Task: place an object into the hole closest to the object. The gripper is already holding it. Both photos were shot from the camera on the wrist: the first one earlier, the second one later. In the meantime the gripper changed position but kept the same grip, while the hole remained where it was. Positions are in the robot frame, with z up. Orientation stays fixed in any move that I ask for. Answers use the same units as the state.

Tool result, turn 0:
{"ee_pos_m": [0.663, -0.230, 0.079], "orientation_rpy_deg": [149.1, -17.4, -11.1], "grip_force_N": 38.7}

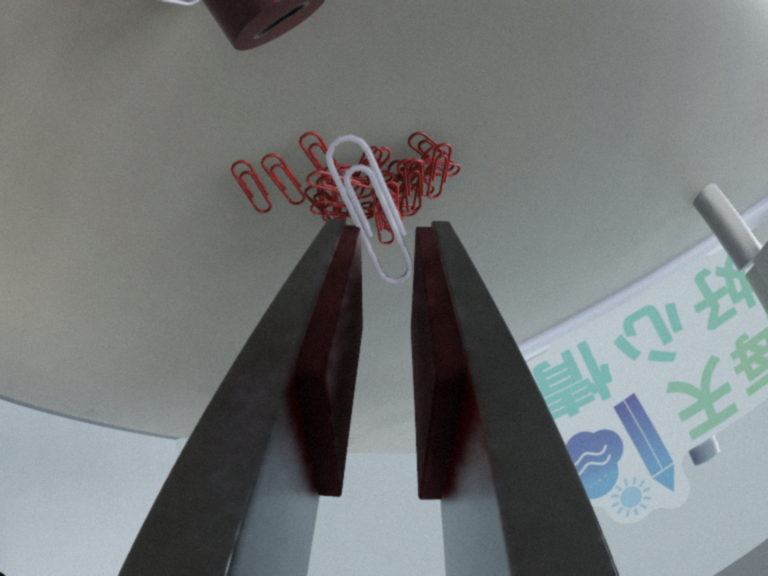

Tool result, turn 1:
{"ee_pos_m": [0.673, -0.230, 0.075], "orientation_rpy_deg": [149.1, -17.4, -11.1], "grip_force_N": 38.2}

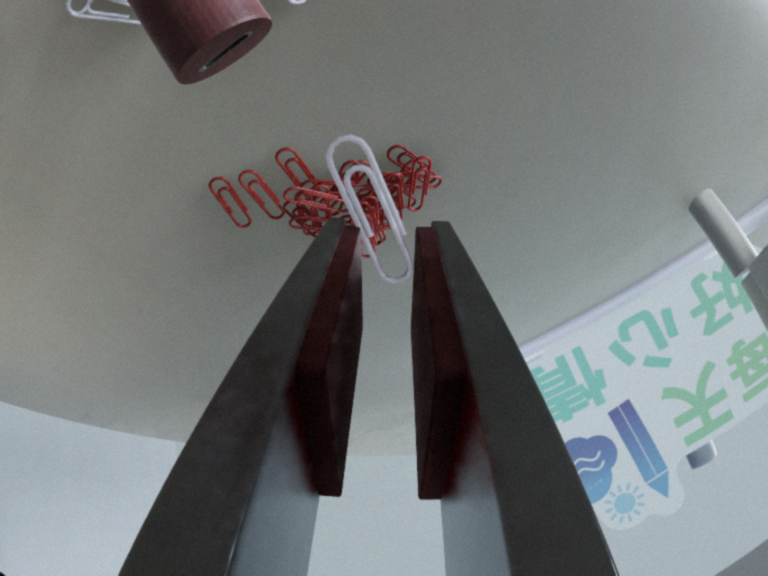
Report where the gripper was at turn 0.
[0.663, -0.230, 0.079]
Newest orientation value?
[149.1, -17.4, -11.1]
